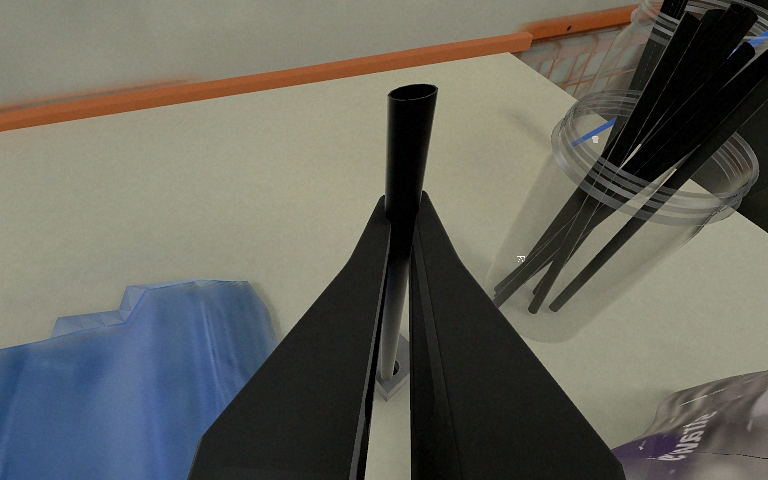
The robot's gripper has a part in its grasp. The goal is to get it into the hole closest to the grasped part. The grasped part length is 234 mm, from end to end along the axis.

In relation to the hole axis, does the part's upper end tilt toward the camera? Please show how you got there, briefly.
If it were straight, the part would be seen about 17° from end-on
It's seen about 12° from end-on
Its upper end leans 17 - 12 = 5° toward the camera, so its bottom points away from the camera
So: Yes

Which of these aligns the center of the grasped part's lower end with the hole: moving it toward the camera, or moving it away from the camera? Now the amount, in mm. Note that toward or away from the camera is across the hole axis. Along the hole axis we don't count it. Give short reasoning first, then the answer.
Bottom at (386, 374), hole at (390, 366)
Gap along the axis ≈ 5.9 mm
Pushed straight in, it lands at (386, 377)
Its miss has a component of 11.3 px toward the camera
Scale that way ≈ 1.35 px/mm
Offset = 11.3 / 1.35 = 8.4 mm
So: Away, 8.4 mm
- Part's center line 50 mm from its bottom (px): (388, 357)
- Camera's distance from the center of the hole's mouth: 28.4 cm
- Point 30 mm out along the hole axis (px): (393, 352)
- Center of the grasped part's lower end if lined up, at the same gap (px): (391, 364)
